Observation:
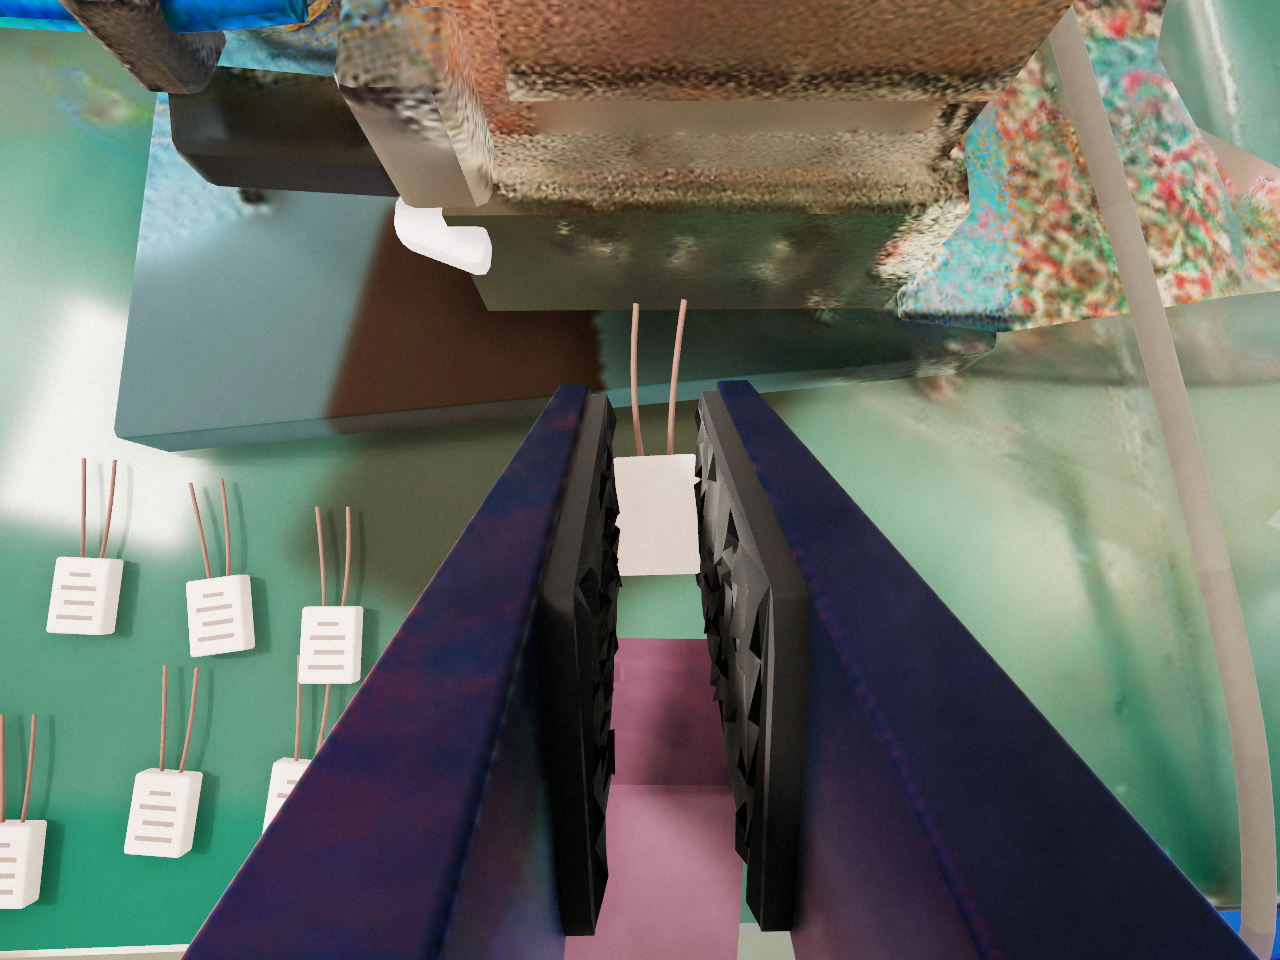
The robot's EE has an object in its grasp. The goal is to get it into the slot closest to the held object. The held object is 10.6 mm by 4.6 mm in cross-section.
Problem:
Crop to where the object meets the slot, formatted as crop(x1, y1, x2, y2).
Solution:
crop(320, 230, 960, 870)
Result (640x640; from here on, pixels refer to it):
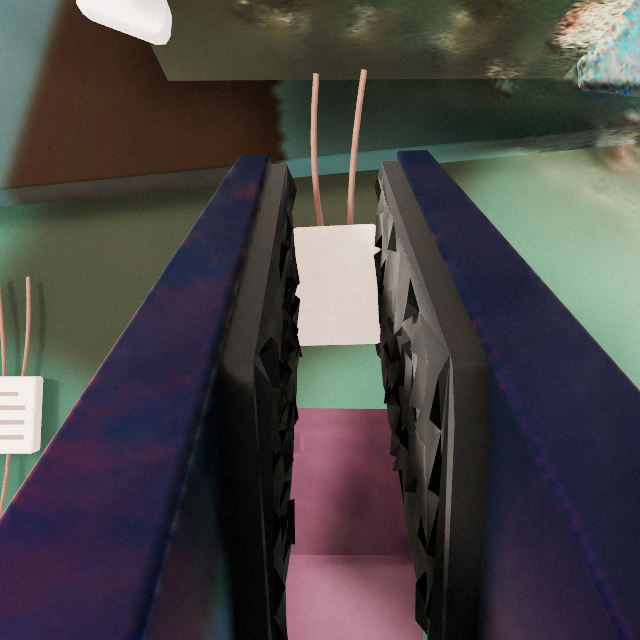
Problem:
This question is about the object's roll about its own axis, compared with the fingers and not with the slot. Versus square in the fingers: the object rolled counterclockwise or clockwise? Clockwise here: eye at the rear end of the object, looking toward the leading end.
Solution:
Clockwise
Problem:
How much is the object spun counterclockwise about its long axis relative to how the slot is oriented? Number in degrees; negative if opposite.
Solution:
-9.7
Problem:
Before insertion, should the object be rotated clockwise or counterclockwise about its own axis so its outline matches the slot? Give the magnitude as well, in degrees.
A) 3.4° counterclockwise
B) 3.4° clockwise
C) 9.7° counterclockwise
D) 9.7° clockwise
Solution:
C
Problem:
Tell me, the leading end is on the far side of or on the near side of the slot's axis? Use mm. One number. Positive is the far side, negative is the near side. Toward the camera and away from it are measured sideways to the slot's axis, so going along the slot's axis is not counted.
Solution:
-2.9
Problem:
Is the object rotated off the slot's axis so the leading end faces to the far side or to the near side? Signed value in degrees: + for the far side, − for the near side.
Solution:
-18.7
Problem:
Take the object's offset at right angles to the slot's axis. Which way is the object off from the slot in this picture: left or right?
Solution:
right
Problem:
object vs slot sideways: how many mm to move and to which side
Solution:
9.8 mm, left
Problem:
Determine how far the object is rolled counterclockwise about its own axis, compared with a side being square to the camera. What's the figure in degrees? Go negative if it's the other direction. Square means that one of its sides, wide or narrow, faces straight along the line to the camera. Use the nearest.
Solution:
-7.2
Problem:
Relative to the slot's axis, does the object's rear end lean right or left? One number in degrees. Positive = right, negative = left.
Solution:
-2.8
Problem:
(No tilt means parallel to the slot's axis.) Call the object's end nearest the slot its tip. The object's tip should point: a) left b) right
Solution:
a
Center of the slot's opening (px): (261, 441)
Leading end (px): (339, 344)
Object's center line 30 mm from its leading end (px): (331, 106)
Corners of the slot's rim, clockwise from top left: (219, 431), (304, 432), (304, 452), (215, 451)
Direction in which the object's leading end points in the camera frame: [0.03, 1.00, -0.08]
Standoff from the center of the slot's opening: 14.9 mm
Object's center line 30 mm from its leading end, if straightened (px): (347, 97)
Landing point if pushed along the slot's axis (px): (336, 453)
